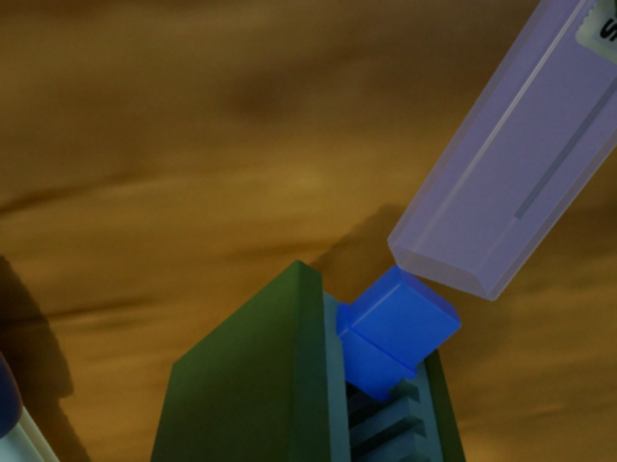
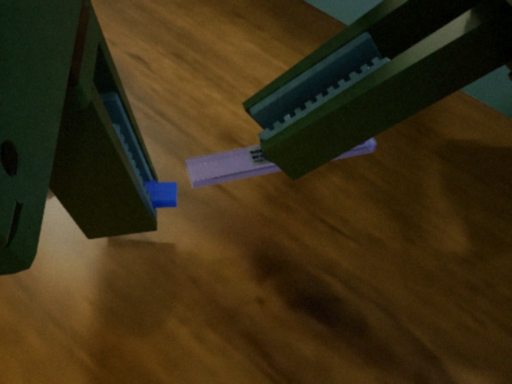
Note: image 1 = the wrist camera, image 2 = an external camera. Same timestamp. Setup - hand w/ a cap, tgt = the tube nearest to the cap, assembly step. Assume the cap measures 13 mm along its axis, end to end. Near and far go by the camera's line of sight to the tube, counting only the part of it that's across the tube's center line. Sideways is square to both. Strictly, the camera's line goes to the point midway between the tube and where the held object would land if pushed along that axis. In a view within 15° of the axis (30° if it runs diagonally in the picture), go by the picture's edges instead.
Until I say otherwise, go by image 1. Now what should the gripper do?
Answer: Swing the cap's tail end 12° right and 7° away from the camera, pivoting on its leading end. Twist it 8° clockwise, as seen from its tail end. Shift the cap 6.3 mm toward the camera. Then guide it straight in.
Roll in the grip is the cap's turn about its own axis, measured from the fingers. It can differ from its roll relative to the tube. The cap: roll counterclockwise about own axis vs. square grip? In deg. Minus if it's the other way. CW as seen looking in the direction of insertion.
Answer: 7
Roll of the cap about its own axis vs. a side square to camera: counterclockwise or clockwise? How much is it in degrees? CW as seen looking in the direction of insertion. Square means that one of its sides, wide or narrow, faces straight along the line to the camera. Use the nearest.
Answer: Clockwise, 34°
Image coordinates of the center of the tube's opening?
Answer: (440,270)
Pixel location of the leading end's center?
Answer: (429,294)
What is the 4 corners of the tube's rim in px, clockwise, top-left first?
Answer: (391,243), (474,273), (489,297), (402,268)
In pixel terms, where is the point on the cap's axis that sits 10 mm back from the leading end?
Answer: (362,353)
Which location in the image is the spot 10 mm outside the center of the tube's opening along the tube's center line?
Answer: (384,349)
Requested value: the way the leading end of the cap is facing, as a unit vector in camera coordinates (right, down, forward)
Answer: [0.65, -0.67, -0.35]
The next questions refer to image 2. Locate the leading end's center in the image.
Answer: (176,194)
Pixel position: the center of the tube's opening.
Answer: (188,173)
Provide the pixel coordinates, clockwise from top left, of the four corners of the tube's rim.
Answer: (185,160), (192,181), (192,187), (185,166)
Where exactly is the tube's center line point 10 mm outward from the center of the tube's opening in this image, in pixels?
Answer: (160,179)
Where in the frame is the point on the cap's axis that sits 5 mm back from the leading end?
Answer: (162,194)
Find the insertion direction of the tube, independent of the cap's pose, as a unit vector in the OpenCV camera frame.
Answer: [0.94, -0.20, 0.26]
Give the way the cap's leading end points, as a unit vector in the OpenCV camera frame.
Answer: [0.99, -0.02, 0.10]
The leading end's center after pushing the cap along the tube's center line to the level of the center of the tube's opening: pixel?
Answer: (191,191)
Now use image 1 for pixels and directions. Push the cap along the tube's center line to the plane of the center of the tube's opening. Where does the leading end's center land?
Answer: (458,253)
